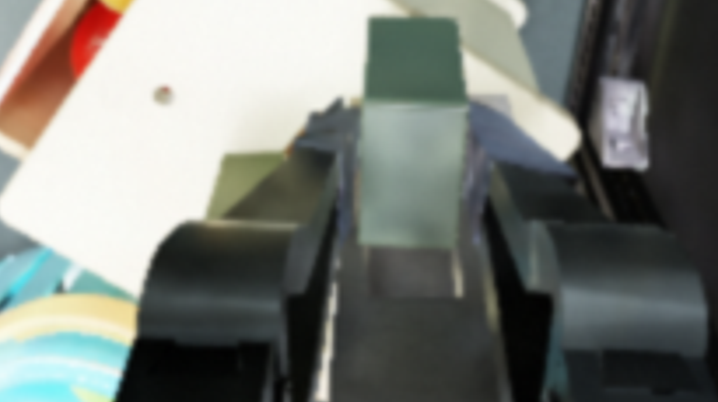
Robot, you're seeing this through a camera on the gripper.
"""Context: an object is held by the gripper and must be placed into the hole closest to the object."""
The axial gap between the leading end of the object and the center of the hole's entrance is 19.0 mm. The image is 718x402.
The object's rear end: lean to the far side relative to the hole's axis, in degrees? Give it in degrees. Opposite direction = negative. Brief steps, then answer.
If it were straight, the object would be seen about 54° from end-on
It's seen about 50° from end-on
Its rear end leans 54 - 50 = 4° to the near side, so its leading end points to the far side
So: -4
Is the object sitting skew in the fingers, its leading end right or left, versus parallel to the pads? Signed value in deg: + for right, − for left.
0
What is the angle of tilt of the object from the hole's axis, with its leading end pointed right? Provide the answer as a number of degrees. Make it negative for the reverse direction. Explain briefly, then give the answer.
Leading end at [407, 191]
30 mm back along its center line: [412, 82]
If it were straight, that would be at [404, 77]
The difference has a component of 7.7 px right
At about 4.52 px/mm, that's 7.7 / 4.52 = 1.7 mm
Its rear end leans asin(1.7 / 30) = 3° that way, so its leading end points left
So: -3
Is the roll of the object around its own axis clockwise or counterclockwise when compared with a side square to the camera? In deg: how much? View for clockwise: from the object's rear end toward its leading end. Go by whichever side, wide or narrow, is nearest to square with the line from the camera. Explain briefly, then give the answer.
Across its leading end, its midline runs from [361, 189] to [452, 193]
Square to the camera, that would run from [362, 188] to [452, 195]
So it's rolled about 2° counterclockwise
So: counterclockwise, 2°
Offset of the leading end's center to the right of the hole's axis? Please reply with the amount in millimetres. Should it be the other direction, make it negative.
-0.6
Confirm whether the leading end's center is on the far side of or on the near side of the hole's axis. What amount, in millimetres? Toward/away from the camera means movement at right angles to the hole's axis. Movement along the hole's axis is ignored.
near side, 6.9 mm
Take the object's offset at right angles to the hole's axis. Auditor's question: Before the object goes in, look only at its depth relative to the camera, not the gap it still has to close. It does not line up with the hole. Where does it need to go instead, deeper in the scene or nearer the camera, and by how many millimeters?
Deeper in the scene, 6.9 mm
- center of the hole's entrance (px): [410, 239]
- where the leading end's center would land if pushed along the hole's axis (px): [408, 258]
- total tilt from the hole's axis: 5°
